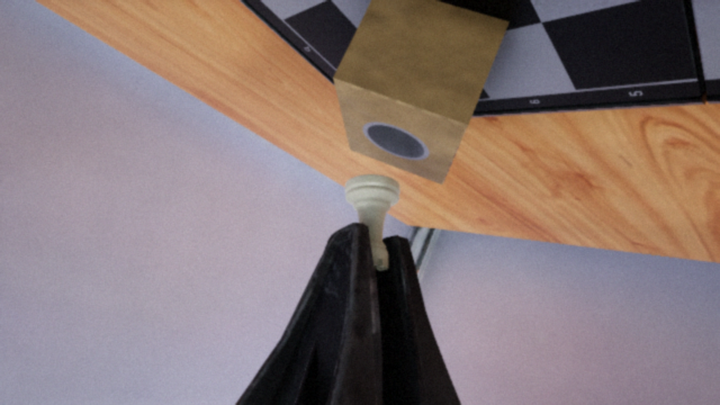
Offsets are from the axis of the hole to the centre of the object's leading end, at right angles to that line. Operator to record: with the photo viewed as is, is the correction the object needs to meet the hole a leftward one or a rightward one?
Rightward
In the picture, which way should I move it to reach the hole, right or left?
right
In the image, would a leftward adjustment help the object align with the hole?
No
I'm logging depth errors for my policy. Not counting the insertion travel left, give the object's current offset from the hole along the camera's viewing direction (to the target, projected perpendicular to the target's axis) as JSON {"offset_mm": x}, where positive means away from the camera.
{"offset_mm": -6}
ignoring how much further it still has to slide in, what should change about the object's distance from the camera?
make it farther
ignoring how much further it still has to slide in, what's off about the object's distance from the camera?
it's too close
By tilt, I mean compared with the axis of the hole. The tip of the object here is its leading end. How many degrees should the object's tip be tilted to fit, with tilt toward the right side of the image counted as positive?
20°
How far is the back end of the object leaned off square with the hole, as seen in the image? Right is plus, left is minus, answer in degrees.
20°
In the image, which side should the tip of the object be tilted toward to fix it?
Right
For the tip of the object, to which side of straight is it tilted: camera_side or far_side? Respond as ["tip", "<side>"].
["tip", "far_side"]
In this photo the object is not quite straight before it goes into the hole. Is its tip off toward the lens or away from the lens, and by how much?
Away from the lens, 9°
